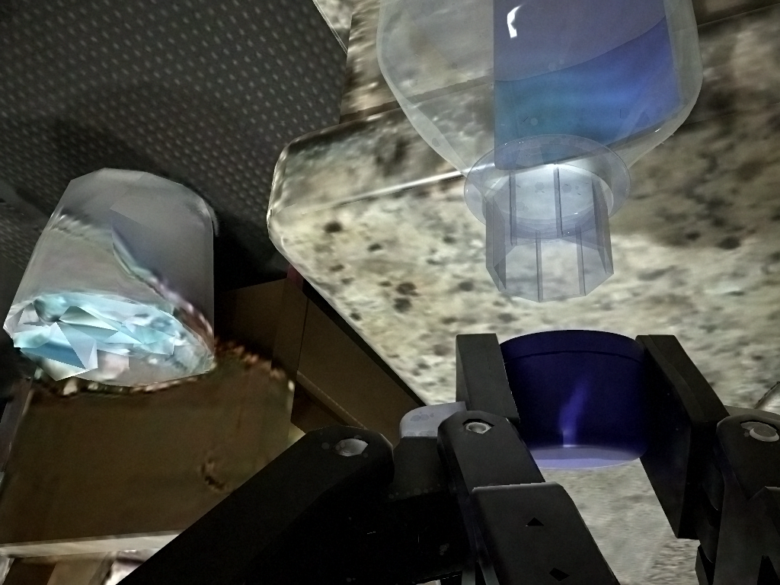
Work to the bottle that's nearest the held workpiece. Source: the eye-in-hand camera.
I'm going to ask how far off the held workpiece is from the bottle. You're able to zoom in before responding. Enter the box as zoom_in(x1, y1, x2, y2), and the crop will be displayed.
zoom_in(370, 160, 730, 520)
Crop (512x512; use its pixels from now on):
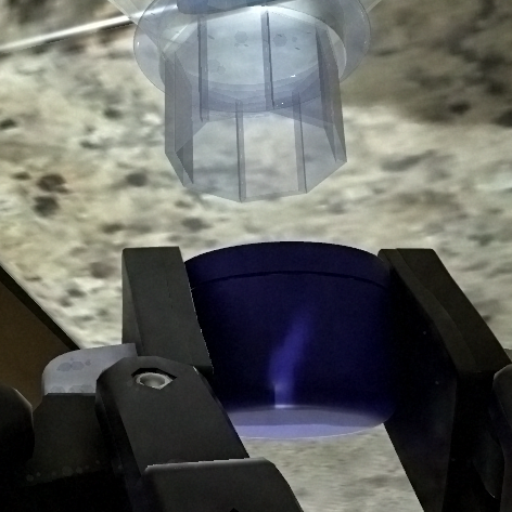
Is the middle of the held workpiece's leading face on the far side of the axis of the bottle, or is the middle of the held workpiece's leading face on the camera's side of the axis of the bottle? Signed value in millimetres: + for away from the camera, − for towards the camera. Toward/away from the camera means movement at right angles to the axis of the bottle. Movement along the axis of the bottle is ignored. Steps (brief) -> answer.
Leading end at [278, 274], bottle at [255, 157]
Gap along the axis ≈ 10.2 mm
Pushed straight on, it lands at [275, 210]
Its miss has a component of 54.2 px away from the camera
Scale that way ≈ 3.8 px/mm
Offset = 54.2 / 3.8 = 14.3 mm
Final answer: 14.3
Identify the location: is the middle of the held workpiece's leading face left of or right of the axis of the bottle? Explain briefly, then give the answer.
Leading end at [278, 274], bottle at [255, 157]
Gap along the axis ≈ 10.2 mm
Pushed straight on, it lands at [275, 210]
Its miss has a component of 16.7 px right
Scale that way ≈ 7.44 px/mm
Offset = 16.7 / 7.44 = 2.2 mm
Final answer: Right
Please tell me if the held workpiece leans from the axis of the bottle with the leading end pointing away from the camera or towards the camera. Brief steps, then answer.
Leading end at [278, 274]
20 mm back along its center line: [286, 420]
If it were straight, that would be at [286, 412]
The difference has a component of 9.9 px away from the camera
At about 2.76 px/mm, that's 9.9 / 2.76 = 3.6 mm
Its rear end leans asin(3.6 / 20) = 10° that way, so its leading end points towards the camera
Final answer: Towards
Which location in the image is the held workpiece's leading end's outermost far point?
[279, 303]
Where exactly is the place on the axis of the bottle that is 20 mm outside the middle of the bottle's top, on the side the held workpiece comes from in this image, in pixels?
[262, 292]
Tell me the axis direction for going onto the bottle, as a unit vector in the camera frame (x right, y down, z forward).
[0.06, -0.85, 0.52]
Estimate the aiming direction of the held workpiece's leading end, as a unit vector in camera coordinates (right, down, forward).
[0.03, -0.93, 0.36]
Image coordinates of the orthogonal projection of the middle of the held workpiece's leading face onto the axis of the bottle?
[258, 224]
